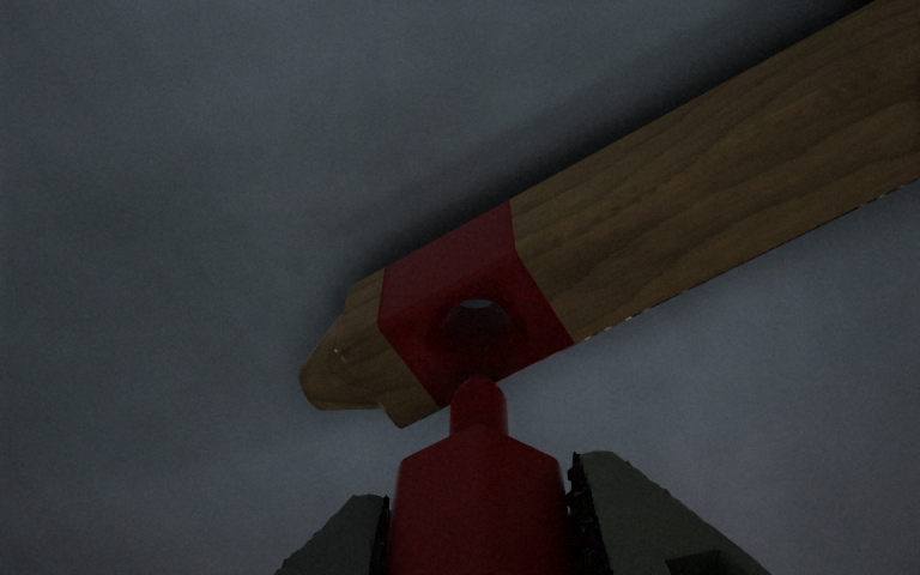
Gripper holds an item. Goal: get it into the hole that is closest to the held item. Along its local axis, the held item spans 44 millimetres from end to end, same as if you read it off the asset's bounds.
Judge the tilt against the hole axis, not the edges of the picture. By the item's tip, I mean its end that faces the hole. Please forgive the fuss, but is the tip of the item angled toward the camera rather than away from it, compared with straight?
No
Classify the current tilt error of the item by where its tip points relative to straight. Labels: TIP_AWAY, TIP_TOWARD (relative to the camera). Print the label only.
TIP_AWAY
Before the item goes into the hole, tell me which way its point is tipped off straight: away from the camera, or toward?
Away
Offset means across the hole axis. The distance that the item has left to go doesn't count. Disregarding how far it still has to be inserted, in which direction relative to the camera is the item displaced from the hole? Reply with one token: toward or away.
away
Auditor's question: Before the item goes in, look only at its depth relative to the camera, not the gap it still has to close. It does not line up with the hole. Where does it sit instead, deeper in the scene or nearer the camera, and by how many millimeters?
Deeper in the scene, 7 mm
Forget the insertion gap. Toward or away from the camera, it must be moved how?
Toward the camera
